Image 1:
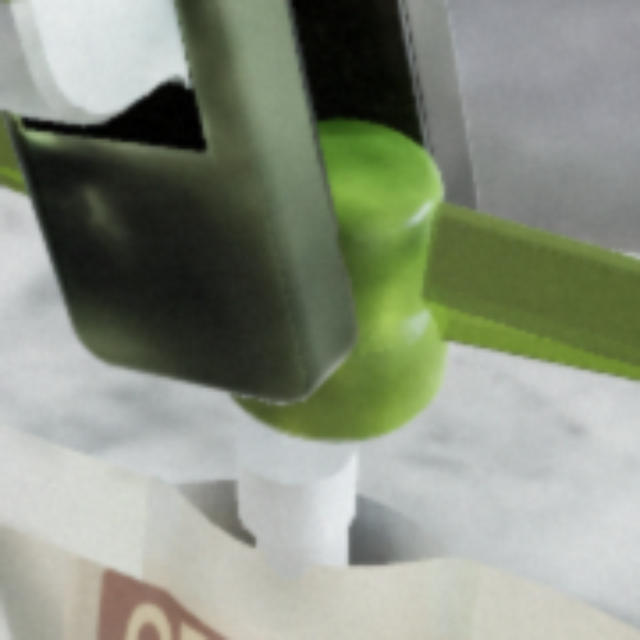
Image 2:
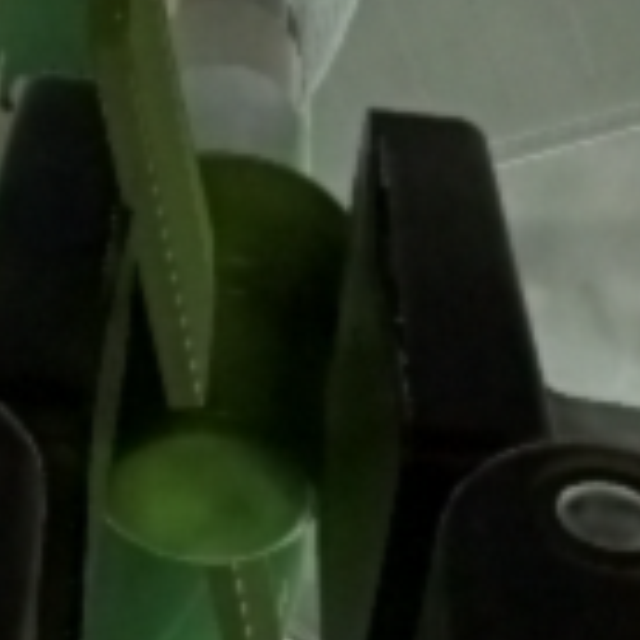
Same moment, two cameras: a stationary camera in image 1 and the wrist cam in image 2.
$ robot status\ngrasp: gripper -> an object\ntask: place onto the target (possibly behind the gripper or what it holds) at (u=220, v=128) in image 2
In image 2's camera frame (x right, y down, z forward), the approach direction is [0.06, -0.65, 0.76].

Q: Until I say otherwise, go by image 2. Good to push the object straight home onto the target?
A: No. Swing the object's rear end 5° closer to the camera, pivoting on its leading end. Shift the object 2 mm closer to the camera. Then guide it straight on.
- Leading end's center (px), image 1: (325, 376)
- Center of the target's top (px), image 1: (296, 441)
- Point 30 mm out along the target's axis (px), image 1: (294, 131)
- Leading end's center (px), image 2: (220, 237)
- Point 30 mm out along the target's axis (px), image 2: (200, 465)
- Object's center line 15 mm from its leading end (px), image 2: (207, 423)
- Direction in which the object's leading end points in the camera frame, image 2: [0.07, -0.71, 0.70]
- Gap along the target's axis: 8 mm
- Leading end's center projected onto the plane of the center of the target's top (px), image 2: (225, 159)
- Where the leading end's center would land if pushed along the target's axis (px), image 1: (325, 449)
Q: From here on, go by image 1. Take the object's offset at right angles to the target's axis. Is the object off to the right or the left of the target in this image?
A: The right
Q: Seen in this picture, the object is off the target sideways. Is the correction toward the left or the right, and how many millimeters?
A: Toward the left, 2 mm
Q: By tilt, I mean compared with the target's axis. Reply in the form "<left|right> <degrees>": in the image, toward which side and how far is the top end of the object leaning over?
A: right 4
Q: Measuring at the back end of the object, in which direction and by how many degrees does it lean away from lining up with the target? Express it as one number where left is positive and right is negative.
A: -4°
